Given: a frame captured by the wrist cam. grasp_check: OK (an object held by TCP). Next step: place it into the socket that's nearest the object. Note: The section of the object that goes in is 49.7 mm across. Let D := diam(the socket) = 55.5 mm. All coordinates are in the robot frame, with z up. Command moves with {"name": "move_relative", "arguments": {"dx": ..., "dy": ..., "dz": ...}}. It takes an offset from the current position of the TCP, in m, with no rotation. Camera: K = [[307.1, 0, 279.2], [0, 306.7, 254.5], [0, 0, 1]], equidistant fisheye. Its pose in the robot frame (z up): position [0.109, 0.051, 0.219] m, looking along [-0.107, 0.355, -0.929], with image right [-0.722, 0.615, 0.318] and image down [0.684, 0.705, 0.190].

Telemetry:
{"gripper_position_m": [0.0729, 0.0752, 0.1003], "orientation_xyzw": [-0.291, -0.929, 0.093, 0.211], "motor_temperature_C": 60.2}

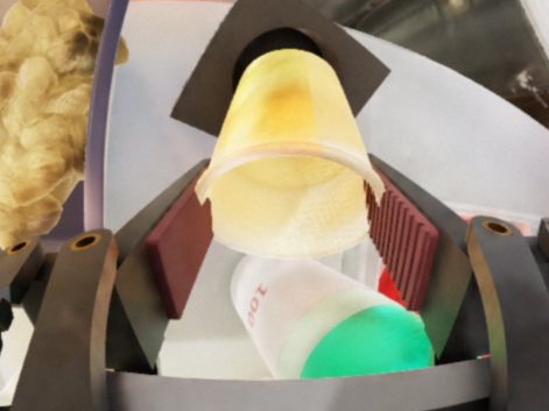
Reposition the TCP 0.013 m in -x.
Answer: {"name": "move_relative", "arguments": {"dx": -0.0130, "dy": 0.0000, "dz": 0.0000}}
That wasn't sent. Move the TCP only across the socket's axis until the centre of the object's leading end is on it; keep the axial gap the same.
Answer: {"name": "move_relative", "arguments": {"dx": -0.0031, "dy": -0.0005, "dz": 0.0016}}
